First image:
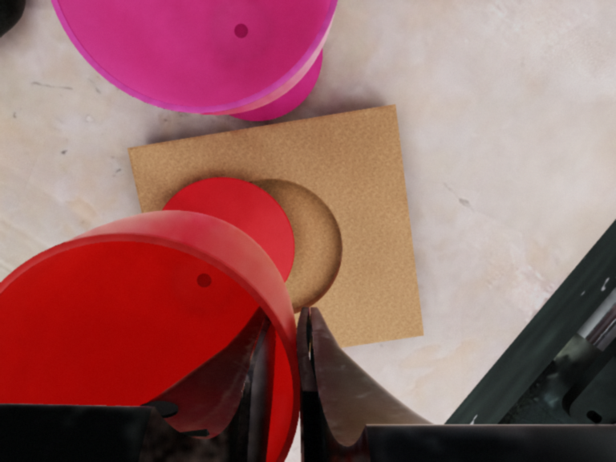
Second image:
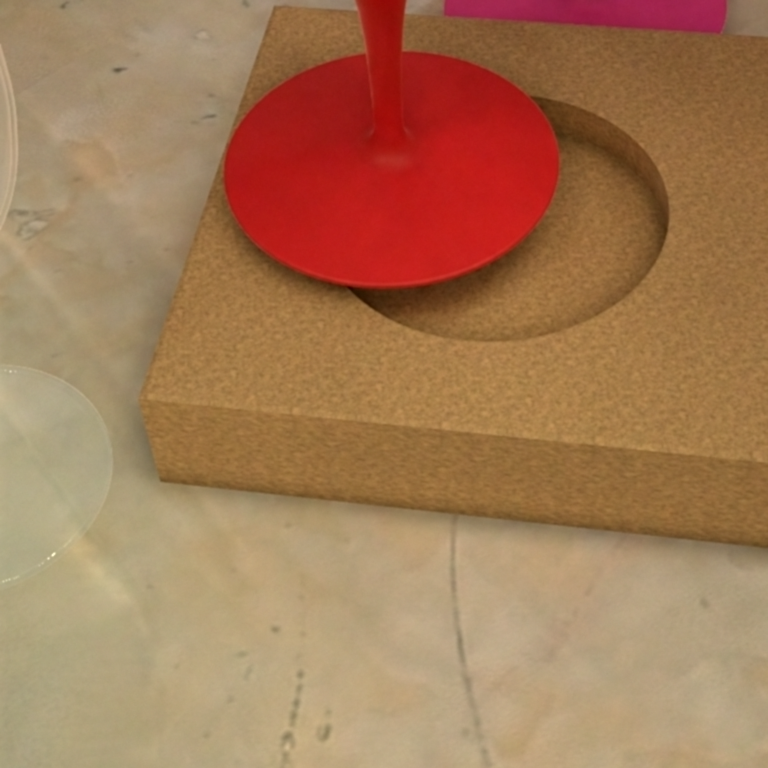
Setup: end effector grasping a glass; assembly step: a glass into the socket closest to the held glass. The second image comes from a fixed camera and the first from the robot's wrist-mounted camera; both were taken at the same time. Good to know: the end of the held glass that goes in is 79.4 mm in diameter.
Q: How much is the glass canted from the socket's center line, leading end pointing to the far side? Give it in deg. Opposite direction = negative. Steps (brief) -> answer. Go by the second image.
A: If it were straight, the glass would be seen about 47° from end-on
It's seen about 46° from end-on
Its tail end leans 47 - 46 = 1° to the near side, so its leading end points to the far side
Answer: 1
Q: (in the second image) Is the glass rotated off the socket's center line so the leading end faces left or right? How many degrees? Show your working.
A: Leading end at (391, 166)
30 mm back along its center line: (385, 70)
If it were straight, that would be at (381, 69)
The difference has a component of 3.1 px right
At about 4.44 px/mm, that's 3.1 / 4.44 = 0.7 mm
Its tail end leans asin(0.7 / 30) = 1° that way, so its leading end points left
Answer: Left, 1°
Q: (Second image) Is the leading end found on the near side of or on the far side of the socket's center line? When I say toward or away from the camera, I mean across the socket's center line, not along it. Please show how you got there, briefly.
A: The second image: leading end at (391, 166), socket at (493, 210)
The first image: leading end at (224, 247), socket at (271, 249)
Let g be the gap along the axis, d the offset away from the second image's camera, and s the offset to the right in the second image
s ≈ -23.4 mm
In the second image it looks 11.6 mm out along the axis: 0.71 g + 0.71 d + 0.03 s = 11.6
In the first image it looks 6.8 mm out along the axis: 0.24 g - 0.75 d - 0.62 s = 6.8
Solving: g = 5.3 mm, d = 12.0 mm
Answer: Far side
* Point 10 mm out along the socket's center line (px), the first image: (270, 254)
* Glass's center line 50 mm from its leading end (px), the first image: (209, 271)
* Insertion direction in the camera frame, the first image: [0.00, -0.19, 0.98]
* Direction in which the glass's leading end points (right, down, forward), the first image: [-0.02, -0.19, 0.98]
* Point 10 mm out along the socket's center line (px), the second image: (492, 179)
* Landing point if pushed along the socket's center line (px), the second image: (392, 182)
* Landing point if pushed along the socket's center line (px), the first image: (225, 245)
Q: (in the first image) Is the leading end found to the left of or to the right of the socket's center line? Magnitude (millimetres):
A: Left, 26.2 mm
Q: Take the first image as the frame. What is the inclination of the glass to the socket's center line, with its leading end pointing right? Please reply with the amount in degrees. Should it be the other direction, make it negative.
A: -1
